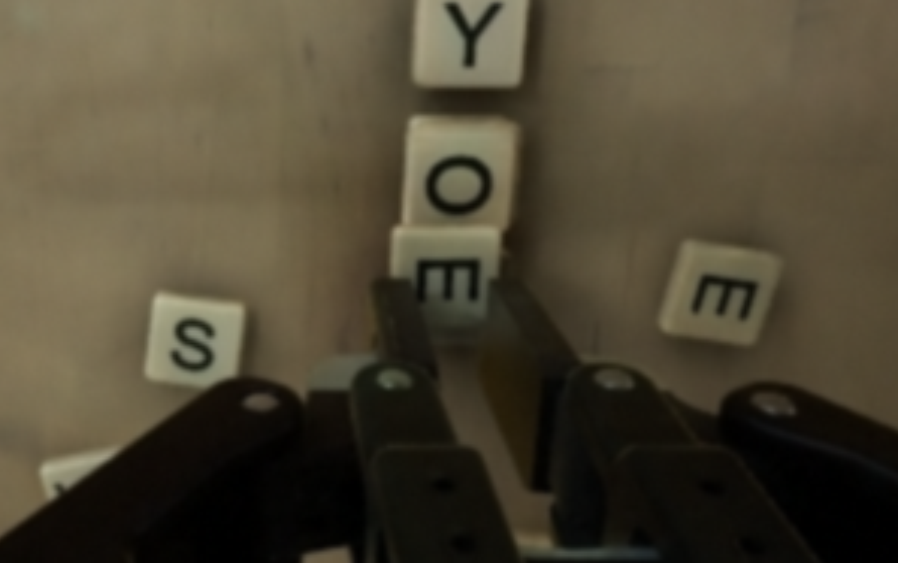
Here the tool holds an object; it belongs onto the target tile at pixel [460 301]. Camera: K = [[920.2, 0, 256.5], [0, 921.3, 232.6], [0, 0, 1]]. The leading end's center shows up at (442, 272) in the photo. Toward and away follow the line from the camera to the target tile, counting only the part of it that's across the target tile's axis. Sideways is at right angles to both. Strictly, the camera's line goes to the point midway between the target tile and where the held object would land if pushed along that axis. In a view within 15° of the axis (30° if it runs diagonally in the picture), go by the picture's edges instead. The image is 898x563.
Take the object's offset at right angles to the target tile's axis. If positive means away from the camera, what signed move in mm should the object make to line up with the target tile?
+9.3 mm
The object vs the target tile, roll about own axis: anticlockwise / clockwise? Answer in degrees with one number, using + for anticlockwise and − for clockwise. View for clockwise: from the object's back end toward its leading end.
1
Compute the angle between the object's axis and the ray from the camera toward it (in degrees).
22 degrees
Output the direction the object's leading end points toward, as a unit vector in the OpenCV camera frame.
[0.00, -0.29, 0.96]
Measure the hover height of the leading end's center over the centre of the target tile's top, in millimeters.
5.4 mm
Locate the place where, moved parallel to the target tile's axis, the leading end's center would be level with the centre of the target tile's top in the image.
(437, 262)
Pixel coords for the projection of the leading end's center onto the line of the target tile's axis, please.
(465, 312)
